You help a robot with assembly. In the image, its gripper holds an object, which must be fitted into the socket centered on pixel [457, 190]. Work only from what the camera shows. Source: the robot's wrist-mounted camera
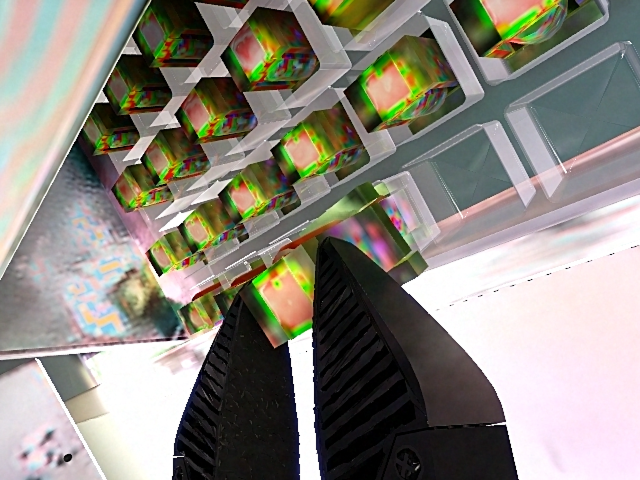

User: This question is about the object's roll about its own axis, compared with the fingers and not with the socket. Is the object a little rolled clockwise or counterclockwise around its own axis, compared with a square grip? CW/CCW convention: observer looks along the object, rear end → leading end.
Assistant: Counterclockwise

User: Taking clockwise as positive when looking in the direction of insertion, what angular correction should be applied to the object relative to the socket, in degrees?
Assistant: 7°

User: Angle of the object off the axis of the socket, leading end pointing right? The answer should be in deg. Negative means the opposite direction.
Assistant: -1

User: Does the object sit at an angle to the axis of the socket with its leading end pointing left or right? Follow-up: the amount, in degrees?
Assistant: Left, 1°

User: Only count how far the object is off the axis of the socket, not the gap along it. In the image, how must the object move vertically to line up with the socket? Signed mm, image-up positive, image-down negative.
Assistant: +13 mm

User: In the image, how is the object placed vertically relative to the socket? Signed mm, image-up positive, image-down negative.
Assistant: -13 mm

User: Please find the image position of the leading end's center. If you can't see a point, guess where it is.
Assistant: (372, 240)

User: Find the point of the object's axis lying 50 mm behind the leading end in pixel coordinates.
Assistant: (291, 297)

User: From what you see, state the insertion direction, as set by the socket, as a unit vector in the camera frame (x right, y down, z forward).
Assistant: [0.56, -0.31, 0.76]

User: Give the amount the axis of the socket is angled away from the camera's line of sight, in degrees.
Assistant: 21°

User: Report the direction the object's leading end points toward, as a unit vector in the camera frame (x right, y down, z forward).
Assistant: [0.55, -0.31, 0.77]

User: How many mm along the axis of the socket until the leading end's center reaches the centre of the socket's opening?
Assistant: 41 mm

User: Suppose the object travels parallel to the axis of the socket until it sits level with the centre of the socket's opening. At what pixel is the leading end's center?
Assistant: (415, 211)

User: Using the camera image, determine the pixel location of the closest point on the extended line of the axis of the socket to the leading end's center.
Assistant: (420, 217)

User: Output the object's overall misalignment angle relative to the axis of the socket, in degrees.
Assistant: 1°
